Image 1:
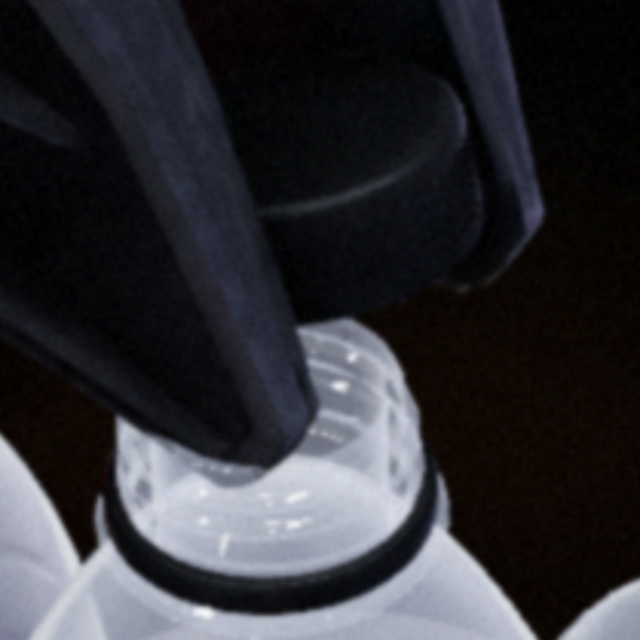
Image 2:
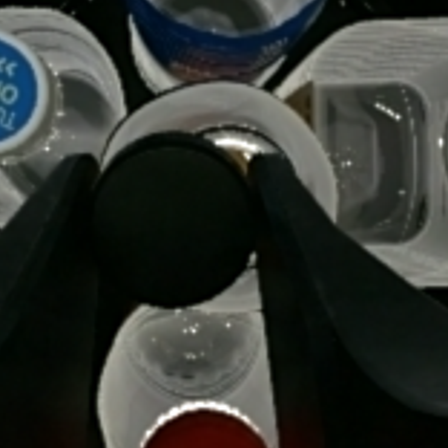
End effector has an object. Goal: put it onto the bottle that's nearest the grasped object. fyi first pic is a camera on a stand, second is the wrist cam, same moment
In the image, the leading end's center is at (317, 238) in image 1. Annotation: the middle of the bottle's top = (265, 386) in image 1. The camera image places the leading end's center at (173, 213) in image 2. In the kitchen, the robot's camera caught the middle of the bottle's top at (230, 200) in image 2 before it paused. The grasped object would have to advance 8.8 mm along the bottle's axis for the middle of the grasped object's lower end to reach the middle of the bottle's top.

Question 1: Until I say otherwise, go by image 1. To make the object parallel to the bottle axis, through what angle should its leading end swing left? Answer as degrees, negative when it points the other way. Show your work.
Leading end at (317, 238)
10 mm back along its center line: (298, 143)
If it were straight, that would be at (314, 149)
The difference has a component of 16.0 px left
At about 11.29 px/mm, that's 16.0 / 11.29 = 1.4 mm
Its rear end leans asin(1.4 / 10) = 8° that way, so its leading end points right
Final answer: 8

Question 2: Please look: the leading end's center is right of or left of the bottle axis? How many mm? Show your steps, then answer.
Leading end at (317, 238), bottle at (265, 386)
Gap along the axis ≈ 8.8 mm
Pushed straight on, it lands at (320, 314)
Its miss has a component of 57.1 px right
Scale that way ≈ 11.06 px/mm
Offset = 57.1 / 11.06 = 5.2 mm
Final answer: Right, 5.2 mm

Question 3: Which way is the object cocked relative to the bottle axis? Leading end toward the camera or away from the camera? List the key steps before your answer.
Leading end at (317, 238)
10 mm back along its center line: (298, 143)
If it were straight, that would be at (314, 149)
The difference has a component of 8.7 px away from the camera
At about 6.62 px/mm, that's 8.7 / 6.62 = 1.3 mm
Its rear end leans asin(1.3 / 10) = 7° that way, so its leading end points toward the camera
Final answer: Toward

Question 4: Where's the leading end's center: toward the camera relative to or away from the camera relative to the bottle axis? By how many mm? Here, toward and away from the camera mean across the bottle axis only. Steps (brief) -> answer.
Leading end at (317, 238), bottle at (265, 386)
Gap along the axis ≈ 8.8 mm
Pushed straight on, it lands at (320, 314)
Its miss has a component of 69.8 px away from the camera
Scale that way ≈ 6.94 px/mm
Offset = 69.8 / 6.94 = 10.1 mm
Final answer: Away, 10.1 mm

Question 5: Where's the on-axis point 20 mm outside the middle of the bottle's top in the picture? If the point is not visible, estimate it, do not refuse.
(258, 209)

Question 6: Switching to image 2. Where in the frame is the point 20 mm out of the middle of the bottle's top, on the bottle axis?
(238, 203)

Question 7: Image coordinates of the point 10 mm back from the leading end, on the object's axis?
(171, 226)

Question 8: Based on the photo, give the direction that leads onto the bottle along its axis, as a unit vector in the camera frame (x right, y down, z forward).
[0.01, -0.07, 1.00]

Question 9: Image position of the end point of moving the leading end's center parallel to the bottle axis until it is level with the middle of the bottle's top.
(173, 211)
